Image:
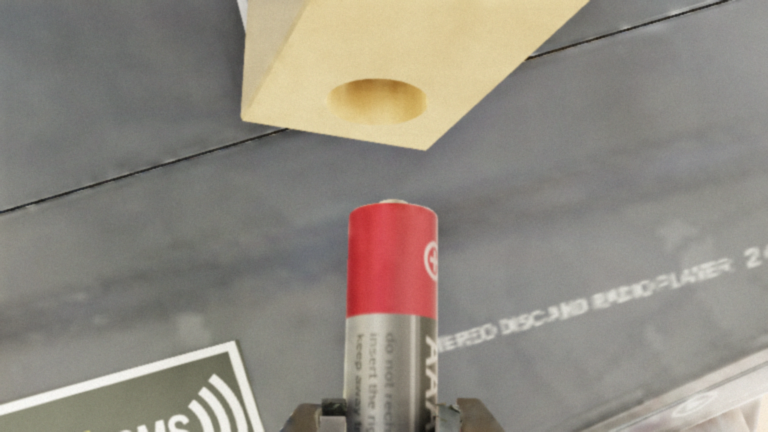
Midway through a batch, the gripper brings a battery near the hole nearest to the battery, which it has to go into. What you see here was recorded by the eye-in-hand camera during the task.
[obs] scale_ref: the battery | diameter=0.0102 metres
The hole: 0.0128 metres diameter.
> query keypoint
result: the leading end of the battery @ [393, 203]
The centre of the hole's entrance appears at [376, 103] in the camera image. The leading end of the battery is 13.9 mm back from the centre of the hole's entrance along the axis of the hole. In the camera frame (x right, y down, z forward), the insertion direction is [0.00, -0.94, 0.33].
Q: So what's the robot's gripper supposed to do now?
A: Tilt the battery's tail end 3.6 deg towards the camera, pivoting on its leading end. Move the battery 2.0 mm left and 2.0 mm away from the camera. Then slide it straight in.
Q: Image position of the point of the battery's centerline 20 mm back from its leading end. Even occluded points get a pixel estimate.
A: [390, 377]
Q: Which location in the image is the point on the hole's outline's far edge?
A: [377, 125]
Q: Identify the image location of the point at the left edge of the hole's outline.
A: [325, 103]
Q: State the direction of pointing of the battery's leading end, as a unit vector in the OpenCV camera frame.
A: [0.02, -0.96, 0.27]
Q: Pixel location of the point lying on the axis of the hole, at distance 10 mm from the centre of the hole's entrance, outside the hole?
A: [376, 178]
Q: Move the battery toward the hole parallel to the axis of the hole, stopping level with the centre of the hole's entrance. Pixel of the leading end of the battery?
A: [393, 95]
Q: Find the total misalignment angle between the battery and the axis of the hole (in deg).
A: 3.7 deg
